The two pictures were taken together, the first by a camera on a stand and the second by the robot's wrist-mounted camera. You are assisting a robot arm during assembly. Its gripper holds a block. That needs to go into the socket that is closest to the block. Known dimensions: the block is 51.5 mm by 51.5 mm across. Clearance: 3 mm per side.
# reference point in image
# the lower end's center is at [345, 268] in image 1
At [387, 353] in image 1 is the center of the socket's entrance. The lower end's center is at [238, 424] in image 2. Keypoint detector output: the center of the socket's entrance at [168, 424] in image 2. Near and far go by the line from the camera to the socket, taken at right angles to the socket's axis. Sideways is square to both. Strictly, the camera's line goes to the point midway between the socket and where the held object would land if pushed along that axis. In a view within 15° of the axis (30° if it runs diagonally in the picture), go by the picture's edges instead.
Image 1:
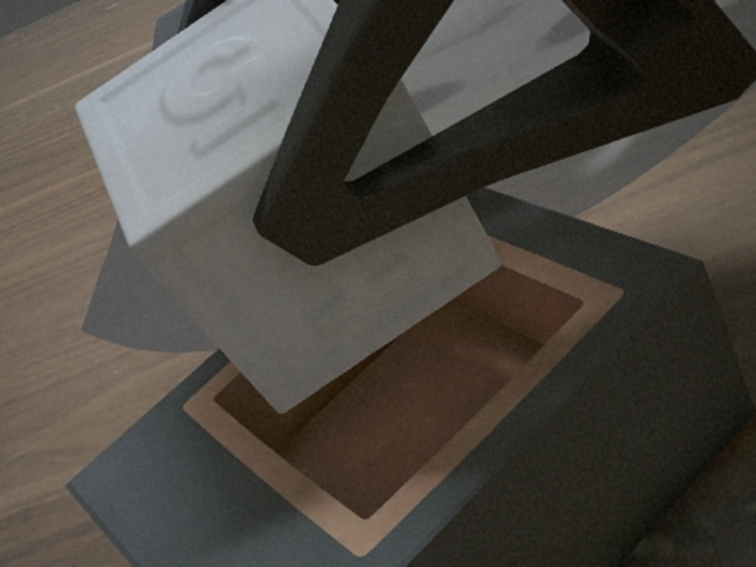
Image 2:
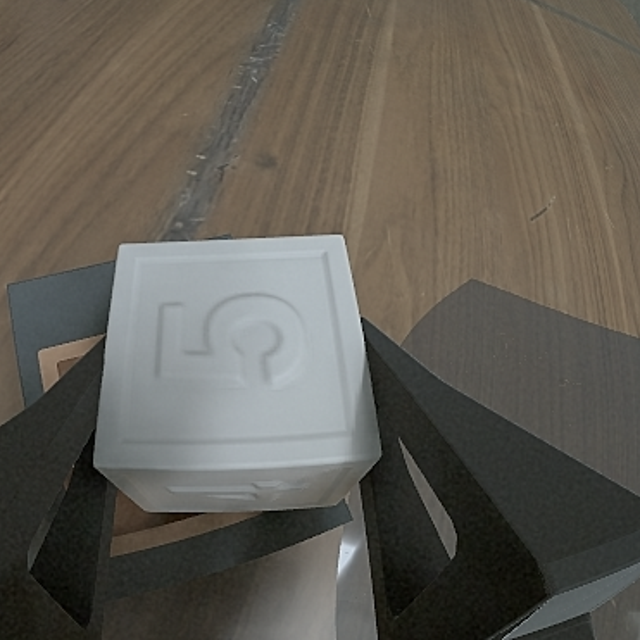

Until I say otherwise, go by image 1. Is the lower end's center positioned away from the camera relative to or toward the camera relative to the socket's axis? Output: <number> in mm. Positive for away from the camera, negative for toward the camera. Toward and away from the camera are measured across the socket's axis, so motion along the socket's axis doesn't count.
20

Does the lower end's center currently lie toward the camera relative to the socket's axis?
No

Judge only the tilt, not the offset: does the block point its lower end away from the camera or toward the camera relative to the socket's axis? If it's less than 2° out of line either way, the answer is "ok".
Away

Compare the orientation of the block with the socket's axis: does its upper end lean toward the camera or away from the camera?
Toward

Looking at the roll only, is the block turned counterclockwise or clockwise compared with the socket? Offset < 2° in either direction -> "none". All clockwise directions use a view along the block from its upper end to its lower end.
Clockwise

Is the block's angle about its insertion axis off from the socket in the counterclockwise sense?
No.

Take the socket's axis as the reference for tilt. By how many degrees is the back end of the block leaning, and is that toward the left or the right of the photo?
3°, toward the left.

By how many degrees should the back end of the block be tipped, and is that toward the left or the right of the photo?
3°, toward the right.

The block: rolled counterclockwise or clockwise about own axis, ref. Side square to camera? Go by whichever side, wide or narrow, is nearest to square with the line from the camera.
Clockwise
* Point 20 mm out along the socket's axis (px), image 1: [342, 280]
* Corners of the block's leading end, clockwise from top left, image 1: [210, 269], [400, 140], [505, 267], [281, 418]
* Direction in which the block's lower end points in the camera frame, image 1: [0.42, 0.61, 0.68]
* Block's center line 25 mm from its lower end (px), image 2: [236, 390]
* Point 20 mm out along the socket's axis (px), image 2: [167, 404]
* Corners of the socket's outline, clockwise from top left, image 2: [54, 361], [227, 318], [293, 483], [98, 541]
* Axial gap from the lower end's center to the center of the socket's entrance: 9 mm
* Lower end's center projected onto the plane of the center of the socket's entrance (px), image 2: [234, 431]
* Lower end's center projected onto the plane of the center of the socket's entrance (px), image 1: [364, 299]

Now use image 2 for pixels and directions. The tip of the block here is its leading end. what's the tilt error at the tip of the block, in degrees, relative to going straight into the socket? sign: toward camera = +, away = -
+2°

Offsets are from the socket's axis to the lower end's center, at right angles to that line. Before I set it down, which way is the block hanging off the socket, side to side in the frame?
Right
